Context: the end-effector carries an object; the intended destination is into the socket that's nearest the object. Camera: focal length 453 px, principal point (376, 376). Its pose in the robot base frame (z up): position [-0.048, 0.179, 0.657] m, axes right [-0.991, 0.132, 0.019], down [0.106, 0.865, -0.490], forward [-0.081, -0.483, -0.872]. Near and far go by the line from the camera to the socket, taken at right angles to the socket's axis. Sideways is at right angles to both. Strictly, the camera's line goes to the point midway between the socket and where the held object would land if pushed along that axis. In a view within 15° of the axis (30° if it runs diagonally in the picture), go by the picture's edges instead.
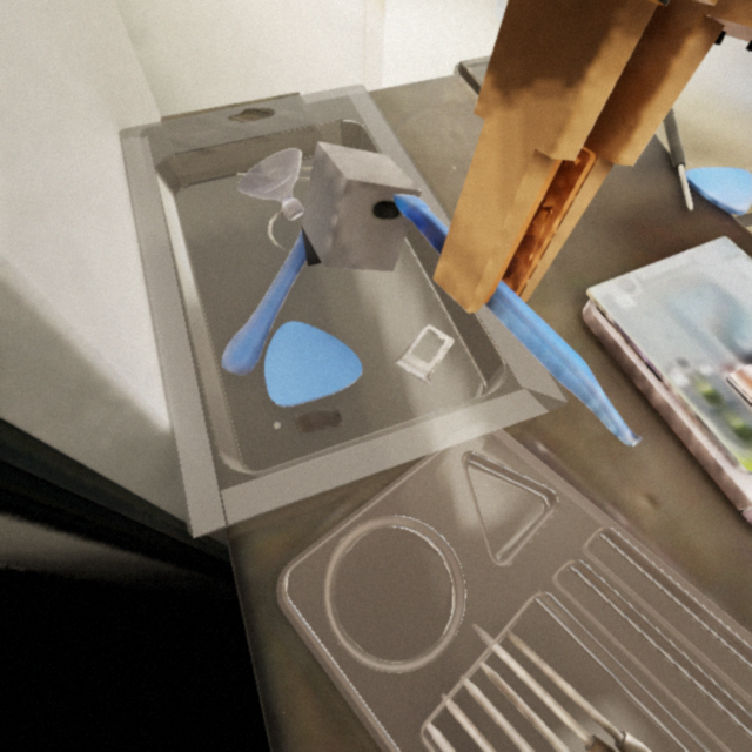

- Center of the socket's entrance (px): (387, 210)
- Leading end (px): (402, 196)
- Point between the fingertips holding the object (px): (481, 288)
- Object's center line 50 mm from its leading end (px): (518, 314)
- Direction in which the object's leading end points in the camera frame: [-0.51, -0.73, 0.46]
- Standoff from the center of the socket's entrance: 7.2 mm
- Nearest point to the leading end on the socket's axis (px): (396, 221)
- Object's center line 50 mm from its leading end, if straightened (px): (496, 298)

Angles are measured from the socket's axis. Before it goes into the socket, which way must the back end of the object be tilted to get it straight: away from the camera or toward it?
The back end must be tilted 13° toward the camera.

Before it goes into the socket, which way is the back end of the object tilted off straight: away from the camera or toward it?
The back end is tilted 13° away from the camera.

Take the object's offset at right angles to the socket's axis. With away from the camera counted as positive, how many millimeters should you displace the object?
4.7 mm

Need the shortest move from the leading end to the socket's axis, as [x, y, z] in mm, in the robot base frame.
[1.6, 2.1, -7.0]

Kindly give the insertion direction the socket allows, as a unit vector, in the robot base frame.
[0.24, -0.95, -0.22]

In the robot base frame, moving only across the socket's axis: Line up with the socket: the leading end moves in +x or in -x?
+x

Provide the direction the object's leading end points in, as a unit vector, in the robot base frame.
[0.39, -0.92, -0.05]

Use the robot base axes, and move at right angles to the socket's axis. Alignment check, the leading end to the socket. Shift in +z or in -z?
-z
